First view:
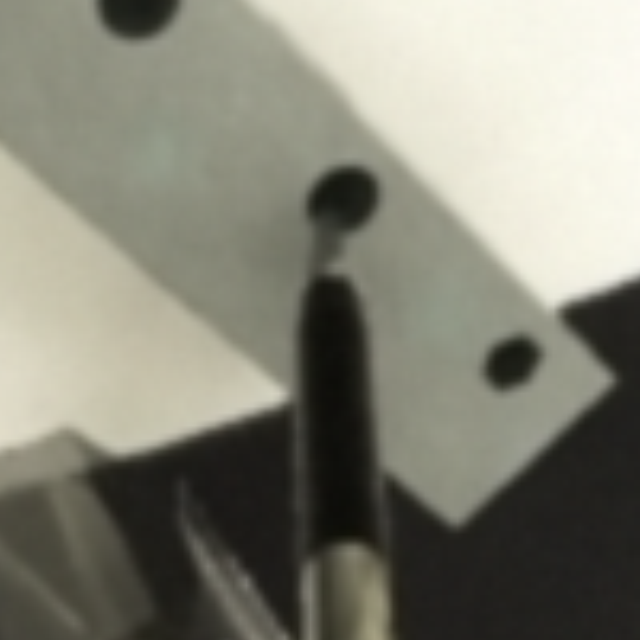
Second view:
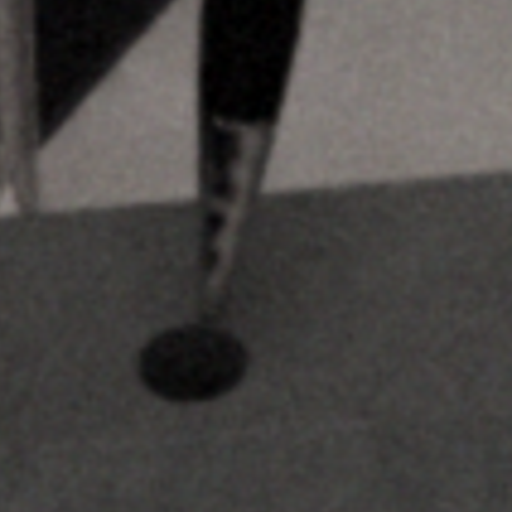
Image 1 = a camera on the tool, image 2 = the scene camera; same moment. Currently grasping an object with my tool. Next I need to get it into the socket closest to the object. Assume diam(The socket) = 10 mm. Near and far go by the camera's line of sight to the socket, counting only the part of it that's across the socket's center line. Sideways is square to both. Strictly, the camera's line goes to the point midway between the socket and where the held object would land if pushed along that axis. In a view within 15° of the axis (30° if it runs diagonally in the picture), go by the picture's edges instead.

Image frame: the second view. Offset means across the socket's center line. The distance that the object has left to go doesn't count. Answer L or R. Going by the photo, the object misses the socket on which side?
R

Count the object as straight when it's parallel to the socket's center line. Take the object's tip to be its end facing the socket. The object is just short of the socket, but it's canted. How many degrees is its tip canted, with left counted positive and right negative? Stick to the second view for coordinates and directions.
+11°

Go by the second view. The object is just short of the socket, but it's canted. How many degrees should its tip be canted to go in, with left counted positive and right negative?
-11°

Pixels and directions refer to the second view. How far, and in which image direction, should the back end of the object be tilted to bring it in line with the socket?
11° to the left

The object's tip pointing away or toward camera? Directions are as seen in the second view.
toward

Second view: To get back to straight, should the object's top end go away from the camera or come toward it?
Toward

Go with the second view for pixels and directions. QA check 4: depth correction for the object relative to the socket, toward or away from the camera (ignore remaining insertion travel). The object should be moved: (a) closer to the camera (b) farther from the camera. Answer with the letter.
a

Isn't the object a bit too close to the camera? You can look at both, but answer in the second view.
No

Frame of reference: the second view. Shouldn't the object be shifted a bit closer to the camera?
Yes
